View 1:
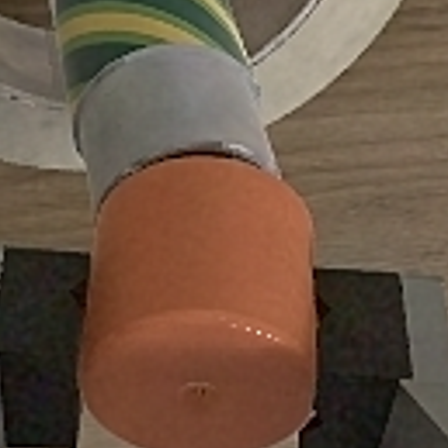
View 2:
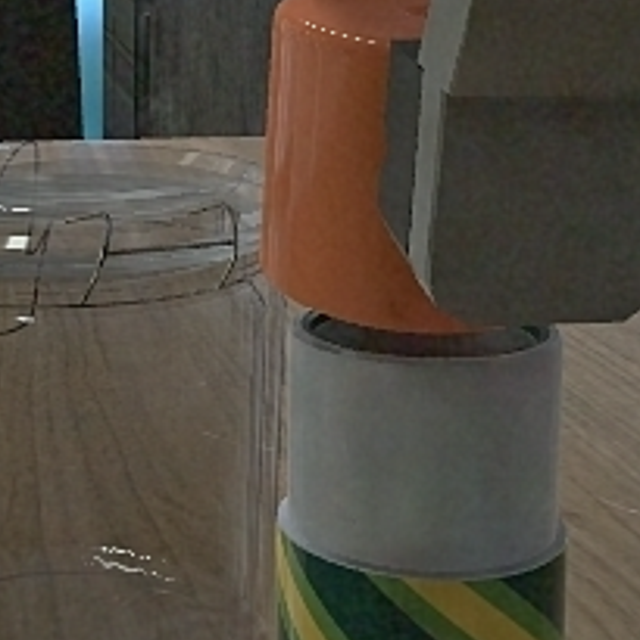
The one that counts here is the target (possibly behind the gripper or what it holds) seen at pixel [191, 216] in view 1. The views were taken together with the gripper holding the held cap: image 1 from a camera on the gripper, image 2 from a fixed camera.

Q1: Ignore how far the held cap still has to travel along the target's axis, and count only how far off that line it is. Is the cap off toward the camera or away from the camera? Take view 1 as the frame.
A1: toward the camera
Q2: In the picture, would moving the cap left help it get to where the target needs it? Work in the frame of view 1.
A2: Yes
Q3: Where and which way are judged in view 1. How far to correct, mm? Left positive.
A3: 0.9 mm
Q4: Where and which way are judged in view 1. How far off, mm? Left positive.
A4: -0.9 mm
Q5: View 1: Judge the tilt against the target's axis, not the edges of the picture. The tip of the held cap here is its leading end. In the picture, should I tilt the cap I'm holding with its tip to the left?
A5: Yes
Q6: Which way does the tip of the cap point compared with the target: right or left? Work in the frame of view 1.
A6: Right
